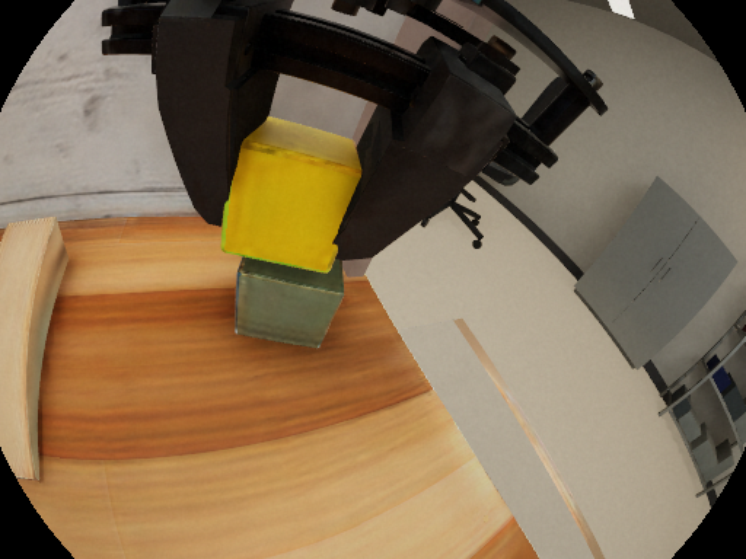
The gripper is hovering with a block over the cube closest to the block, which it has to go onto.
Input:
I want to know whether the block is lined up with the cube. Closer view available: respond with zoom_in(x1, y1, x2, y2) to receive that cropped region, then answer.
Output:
zoom_in(150, 90, 460, 400)
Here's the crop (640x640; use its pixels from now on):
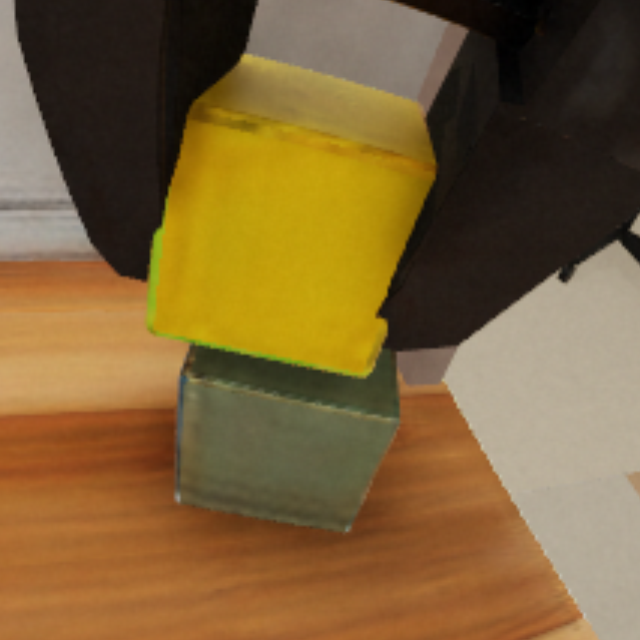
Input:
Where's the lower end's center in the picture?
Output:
(268, 294)
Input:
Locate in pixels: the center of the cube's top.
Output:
(302, 328)
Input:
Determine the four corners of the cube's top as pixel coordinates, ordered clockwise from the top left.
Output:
(223, 255), (397, 296), (404, 421), (177, 375)
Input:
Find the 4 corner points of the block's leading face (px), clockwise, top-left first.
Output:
(192, 226), (363, 265), (369, 384), (141, 338)
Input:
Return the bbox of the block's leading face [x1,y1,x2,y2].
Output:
[141, 226, 369, 384]
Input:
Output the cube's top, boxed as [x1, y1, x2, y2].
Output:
[177, 255, 404, 421]
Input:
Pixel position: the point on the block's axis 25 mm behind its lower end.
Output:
(315, 127)
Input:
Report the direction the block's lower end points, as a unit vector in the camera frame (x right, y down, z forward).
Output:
[-0.38, 0.71, 0.59]
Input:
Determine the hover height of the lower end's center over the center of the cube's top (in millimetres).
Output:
4.7 mm
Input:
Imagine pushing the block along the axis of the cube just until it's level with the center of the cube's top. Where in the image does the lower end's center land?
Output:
(262, 321)
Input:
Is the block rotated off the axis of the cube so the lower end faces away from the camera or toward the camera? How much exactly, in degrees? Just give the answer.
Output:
toward, 1°
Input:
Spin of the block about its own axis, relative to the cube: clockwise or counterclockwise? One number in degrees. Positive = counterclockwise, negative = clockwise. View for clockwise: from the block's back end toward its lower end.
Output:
2
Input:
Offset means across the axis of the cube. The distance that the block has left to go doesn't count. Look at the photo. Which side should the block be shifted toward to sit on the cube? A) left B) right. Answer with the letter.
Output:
B
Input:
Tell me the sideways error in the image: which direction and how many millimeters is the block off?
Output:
Left, 6.0 mm
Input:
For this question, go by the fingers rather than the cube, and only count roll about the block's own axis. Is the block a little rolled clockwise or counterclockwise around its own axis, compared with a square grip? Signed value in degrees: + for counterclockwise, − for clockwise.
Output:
2
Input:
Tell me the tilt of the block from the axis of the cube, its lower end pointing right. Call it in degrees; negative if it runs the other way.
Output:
-1
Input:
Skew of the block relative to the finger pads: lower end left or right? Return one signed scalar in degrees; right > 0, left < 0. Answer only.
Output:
0
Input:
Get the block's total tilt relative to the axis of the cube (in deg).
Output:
1°
